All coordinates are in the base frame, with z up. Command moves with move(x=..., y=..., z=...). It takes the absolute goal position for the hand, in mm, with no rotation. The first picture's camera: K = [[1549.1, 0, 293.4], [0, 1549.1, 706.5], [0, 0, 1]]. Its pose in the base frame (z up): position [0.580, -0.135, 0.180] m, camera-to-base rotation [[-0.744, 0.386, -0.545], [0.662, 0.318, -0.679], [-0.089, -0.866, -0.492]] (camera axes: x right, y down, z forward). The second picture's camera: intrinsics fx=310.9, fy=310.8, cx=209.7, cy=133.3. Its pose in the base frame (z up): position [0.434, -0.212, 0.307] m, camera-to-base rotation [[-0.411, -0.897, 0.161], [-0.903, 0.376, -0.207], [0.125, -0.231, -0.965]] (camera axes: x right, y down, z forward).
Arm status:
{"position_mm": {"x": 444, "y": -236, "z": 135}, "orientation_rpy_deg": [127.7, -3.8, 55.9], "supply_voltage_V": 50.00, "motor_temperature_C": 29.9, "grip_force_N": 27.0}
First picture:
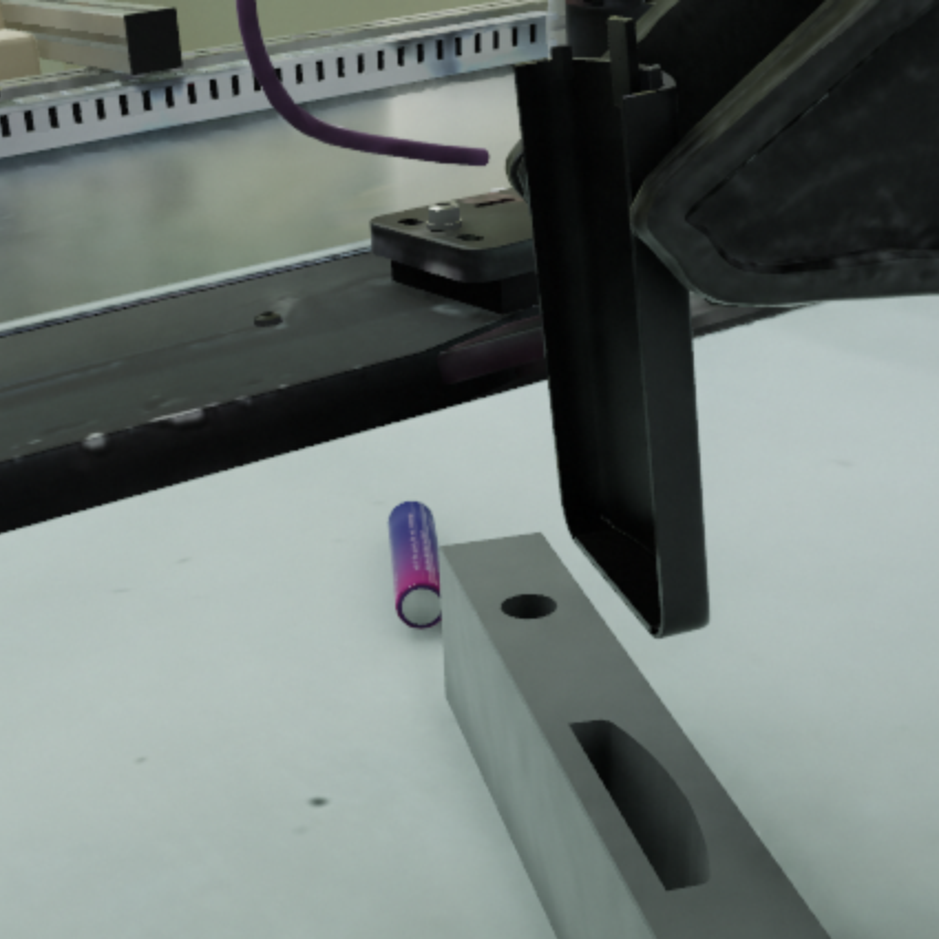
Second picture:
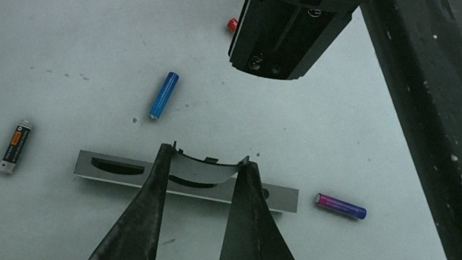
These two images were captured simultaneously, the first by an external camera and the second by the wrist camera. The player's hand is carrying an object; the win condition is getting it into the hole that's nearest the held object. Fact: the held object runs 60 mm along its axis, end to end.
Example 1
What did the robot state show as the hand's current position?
{"x": 444, "y": -236, "z": 135}
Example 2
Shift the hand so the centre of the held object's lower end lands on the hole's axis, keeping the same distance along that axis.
move(x=444, y=-235, z=135)
